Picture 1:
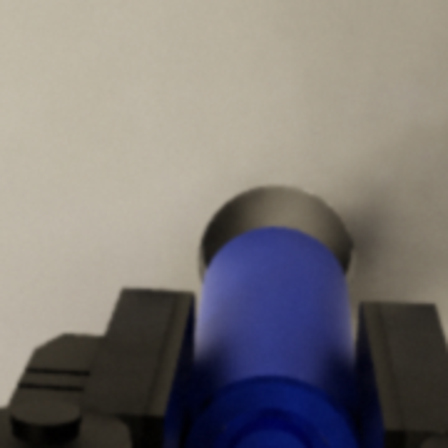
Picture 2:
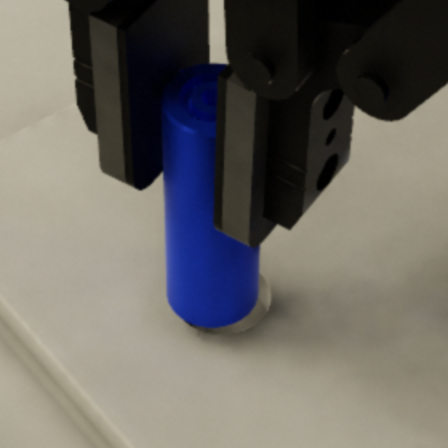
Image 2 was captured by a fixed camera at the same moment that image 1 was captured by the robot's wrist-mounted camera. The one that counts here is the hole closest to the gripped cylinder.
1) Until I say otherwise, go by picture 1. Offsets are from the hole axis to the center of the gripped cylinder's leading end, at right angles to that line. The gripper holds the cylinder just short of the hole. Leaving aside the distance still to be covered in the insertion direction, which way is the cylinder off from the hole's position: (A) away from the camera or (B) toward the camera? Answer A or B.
A
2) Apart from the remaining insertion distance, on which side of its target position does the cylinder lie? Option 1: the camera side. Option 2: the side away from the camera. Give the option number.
2
